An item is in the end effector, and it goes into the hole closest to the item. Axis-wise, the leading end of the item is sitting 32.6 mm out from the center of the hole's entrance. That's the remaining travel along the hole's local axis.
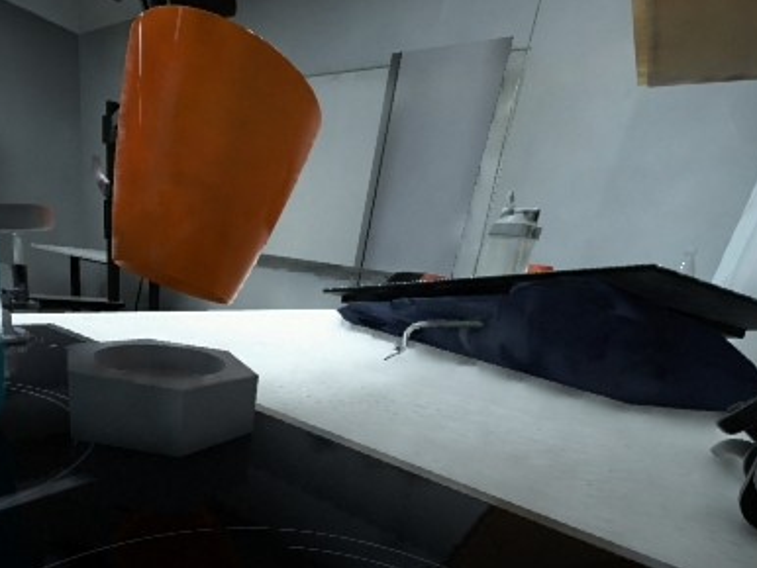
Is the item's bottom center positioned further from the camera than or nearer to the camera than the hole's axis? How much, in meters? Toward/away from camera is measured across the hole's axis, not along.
Hard to tell from this view: somewhere between 0.012 m nearer and 0.004 m further. A closer look or another angle would help.
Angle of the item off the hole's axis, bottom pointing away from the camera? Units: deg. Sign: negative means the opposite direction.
-11
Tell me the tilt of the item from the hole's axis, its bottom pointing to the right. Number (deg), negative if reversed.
-14
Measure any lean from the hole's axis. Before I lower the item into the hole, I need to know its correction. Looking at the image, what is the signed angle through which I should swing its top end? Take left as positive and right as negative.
14°
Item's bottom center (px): (173, 284)
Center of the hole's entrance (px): (162, 358)
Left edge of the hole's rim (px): (93, 353)
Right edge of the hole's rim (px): (225, 363)
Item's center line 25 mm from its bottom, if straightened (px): (176, 219)
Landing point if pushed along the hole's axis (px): (170, 360)
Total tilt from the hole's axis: 17 degrees
